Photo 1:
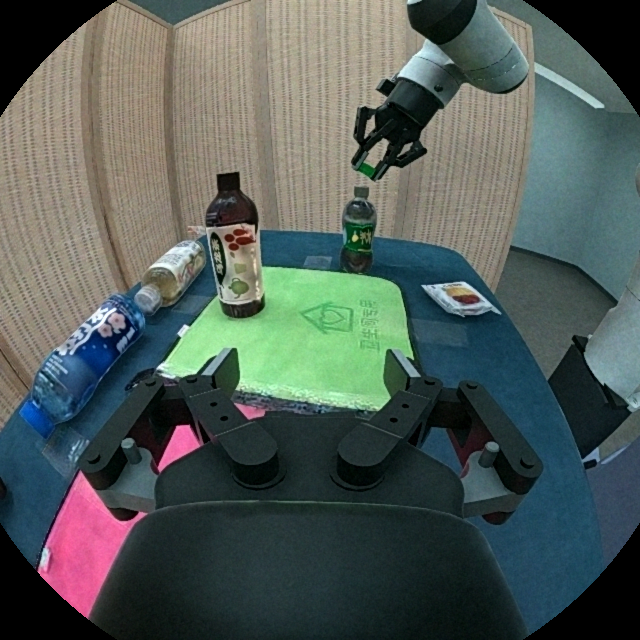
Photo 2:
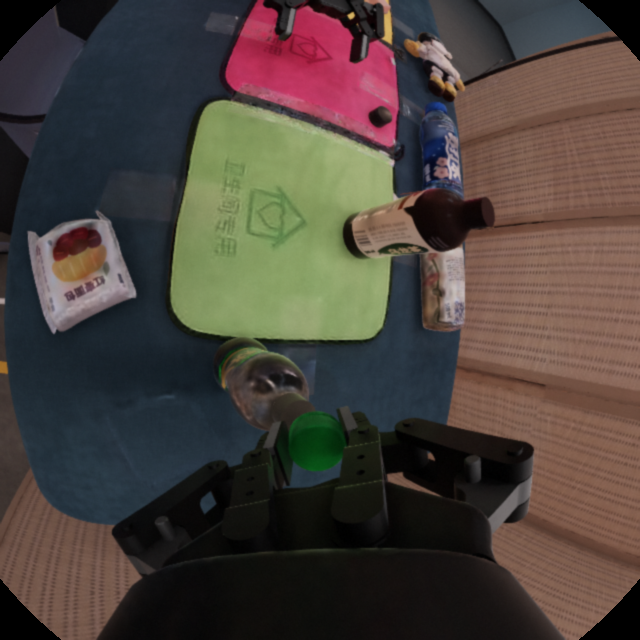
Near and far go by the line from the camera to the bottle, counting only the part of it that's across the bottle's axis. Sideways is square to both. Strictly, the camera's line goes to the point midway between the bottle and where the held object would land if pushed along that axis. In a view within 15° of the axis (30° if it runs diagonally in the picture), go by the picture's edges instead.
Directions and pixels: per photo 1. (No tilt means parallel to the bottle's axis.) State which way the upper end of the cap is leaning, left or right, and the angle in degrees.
Right, 26 degrees

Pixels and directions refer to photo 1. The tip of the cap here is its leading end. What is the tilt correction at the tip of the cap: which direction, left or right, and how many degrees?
Right, 26°
